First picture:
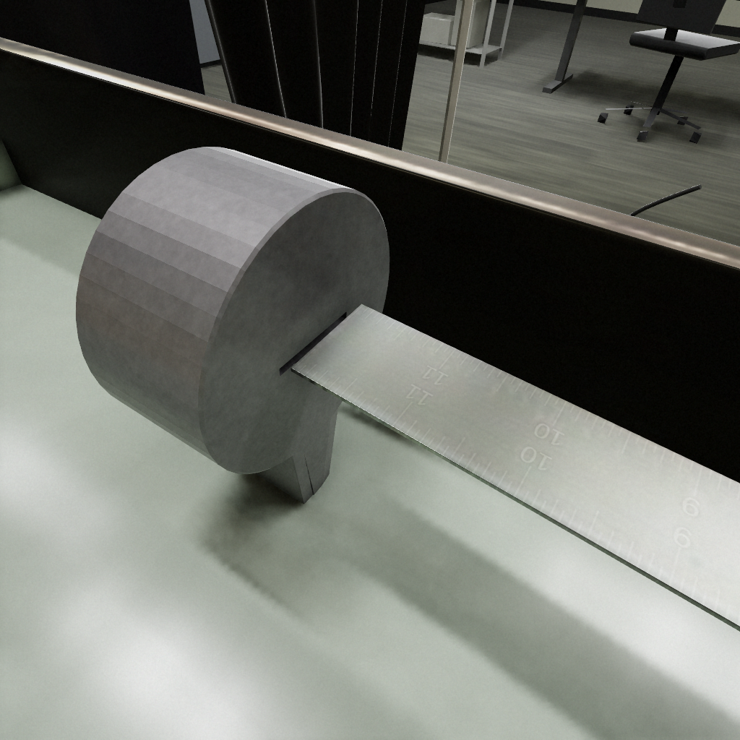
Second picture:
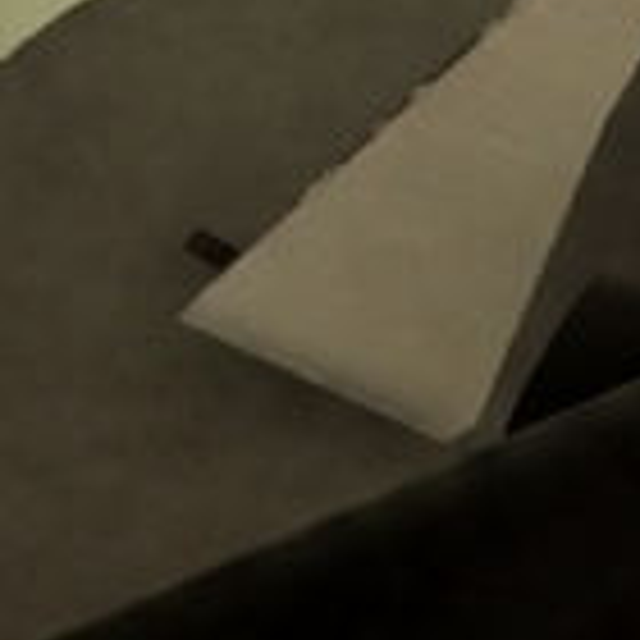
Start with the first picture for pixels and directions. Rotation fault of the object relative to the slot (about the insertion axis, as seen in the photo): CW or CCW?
CCW
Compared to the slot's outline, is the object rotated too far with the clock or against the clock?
against
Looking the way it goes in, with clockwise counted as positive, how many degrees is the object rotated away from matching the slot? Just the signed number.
-5.8
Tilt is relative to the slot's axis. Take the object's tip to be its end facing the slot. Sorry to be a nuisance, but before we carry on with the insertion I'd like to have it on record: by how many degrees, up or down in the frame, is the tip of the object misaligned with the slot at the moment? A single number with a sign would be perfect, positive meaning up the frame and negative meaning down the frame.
+2.3°
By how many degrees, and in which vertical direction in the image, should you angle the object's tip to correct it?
2.3° down
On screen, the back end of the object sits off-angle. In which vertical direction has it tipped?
Down
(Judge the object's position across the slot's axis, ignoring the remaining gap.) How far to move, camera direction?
6.0 mm away from the camera.
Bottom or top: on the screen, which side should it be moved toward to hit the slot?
bottom
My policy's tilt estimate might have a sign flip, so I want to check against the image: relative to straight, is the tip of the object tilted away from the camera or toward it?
The tip is tilted away from the camera.
